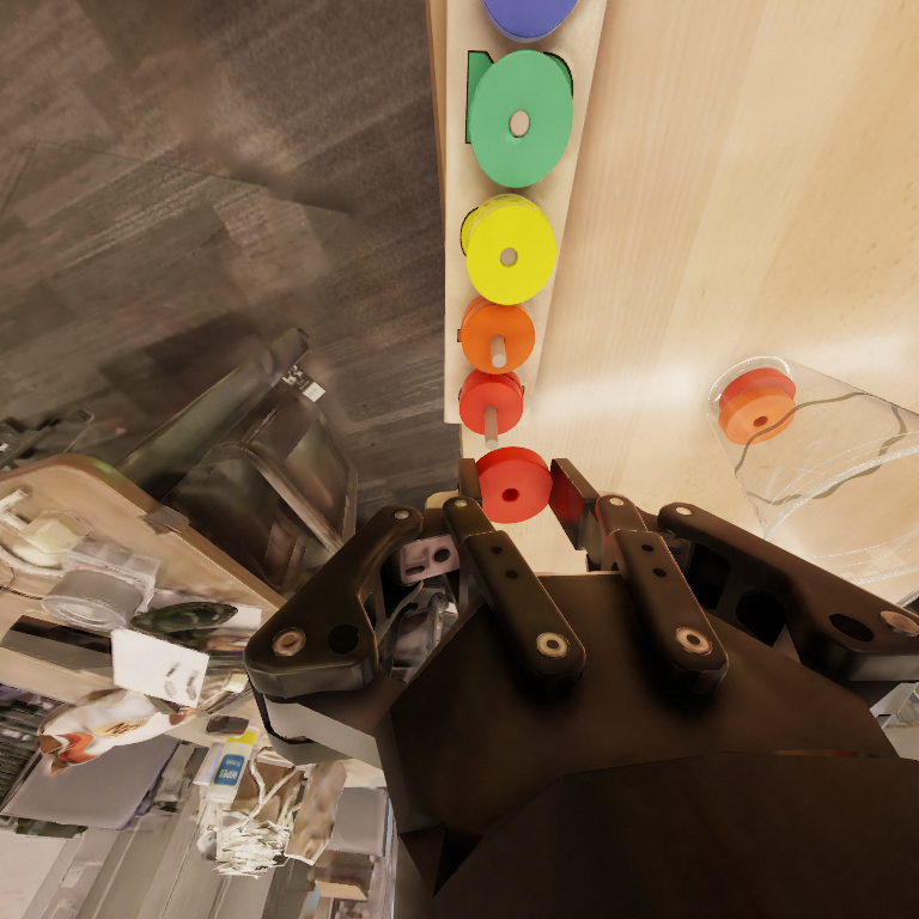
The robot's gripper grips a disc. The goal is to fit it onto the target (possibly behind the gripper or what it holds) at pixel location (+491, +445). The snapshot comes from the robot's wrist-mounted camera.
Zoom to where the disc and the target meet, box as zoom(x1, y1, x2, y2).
zoom(430, 390, 570, 530)
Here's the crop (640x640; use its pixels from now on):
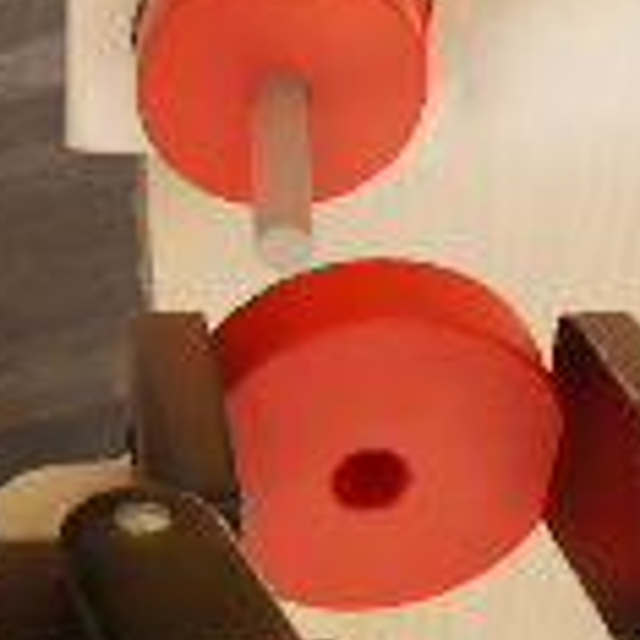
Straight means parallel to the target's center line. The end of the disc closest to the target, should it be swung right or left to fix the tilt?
It should be swung right.
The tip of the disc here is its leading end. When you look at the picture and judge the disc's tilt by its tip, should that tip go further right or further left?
The tip should go further right.
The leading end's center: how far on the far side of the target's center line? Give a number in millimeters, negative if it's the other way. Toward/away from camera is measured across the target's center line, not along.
-0.9
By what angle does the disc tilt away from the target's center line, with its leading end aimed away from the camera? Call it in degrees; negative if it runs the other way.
+4
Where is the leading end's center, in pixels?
(358, 408)
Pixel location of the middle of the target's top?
(285, 251)
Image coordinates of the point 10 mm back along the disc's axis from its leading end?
(376, 474)
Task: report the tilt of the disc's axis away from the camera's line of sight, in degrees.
41
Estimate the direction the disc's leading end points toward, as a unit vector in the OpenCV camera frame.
[-0.06, -0.59, 0.81]
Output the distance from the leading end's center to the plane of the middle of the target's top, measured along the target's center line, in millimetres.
26.7
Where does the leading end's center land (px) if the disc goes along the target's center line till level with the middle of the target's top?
(342, 240)
